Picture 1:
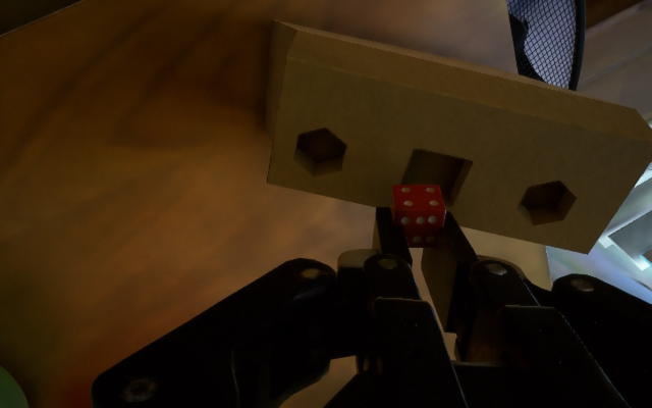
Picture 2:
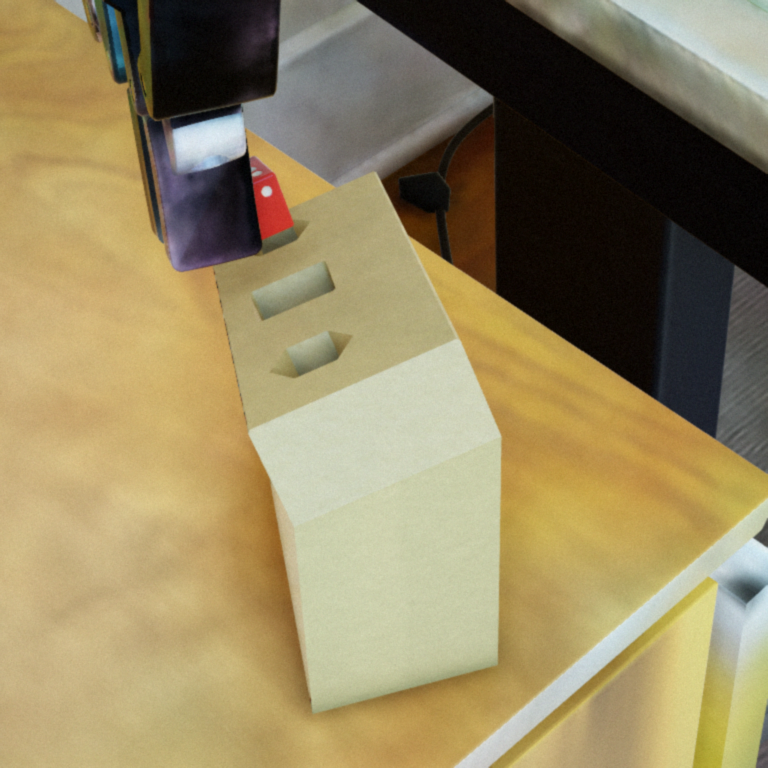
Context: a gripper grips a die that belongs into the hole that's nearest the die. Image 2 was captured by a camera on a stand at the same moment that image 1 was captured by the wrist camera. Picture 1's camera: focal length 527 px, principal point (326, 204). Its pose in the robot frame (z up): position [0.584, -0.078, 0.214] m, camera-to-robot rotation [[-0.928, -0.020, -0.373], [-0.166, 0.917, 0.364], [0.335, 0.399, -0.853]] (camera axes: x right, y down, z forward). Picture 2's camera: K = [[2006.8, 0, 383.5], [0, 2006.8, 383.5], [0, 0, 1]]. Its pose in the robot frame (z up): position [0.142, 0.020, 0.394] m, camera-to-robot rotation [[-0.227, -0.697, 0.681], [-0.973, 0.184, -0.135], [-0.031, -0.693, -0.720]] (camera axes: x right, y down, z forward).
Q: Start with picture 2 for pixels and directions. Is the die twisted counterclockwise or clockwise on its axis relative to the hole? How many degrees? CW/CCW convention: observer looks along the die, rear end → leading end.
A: 12 degrees counterclockwise

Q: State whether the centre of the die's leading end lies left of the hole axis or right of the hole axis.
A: left

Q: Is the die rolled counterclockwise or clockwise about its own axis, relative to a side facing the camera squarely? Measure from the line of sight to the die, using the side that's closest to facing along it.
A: counterclockwise

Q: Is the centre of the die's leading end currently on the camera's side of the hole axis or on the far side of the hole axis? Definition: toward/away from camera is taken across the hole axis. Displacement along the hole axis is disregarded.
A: far side

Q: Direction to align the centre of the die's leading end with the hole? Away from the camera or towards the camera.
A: towards

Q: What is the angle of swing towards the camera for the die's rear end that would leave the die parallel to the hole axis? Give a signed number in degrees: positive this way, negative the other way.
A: -5

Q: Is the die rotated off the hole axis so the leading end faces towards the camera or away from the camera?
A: away
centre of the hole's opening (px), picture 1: (433, 178)
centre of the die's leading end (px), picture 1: (413, 202)
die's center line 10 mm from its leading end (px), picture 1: (417, 220)
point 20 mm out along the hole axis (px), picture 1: (437, 214)
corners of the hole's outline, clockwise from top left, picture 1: (412, 147), (473, 161), (453, 207), (396, 195)
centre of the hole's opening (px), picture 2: (291, 291)
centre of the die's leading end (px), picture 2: (258, 228)
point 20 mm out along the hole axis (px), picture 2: (257, 217)
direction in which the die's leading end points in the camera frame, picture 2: [0.29, 0.82, 0.49]
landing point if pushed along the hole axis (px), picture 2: (283, 282)
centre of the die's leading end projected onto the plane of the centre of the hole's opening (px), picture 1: (411, 177)

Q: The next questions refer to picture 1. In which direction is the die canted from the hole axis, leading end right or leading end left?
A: left

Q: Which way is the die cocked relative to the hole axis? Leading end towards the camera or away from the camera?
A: away
